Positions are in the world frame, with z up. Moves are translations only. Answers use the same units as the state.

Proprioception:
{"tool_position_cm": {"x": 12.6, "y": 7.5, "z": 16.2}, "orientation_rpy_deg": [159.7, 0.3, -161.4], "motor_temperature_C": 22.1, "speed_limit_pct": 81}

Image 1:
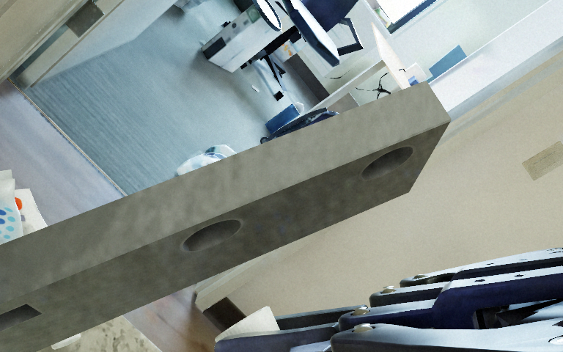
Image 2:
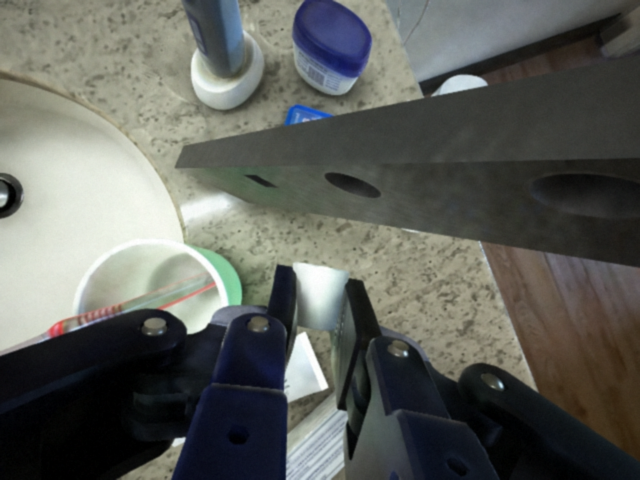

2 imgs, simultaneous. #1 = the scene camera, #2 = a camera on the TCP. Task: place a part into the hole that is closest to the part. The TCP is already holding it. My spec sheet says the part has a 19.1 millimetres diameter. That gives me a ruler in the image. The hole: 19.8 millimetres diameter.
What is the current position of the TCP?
{"x": 12.6, "y": 7.5, "z": 16.2}

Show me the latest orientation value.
[159.7, 0.3, -161.4]

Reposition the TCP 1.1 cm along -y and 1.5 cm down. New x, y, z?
{"x": 12.6, "y": 6.4, "z": 14.7}
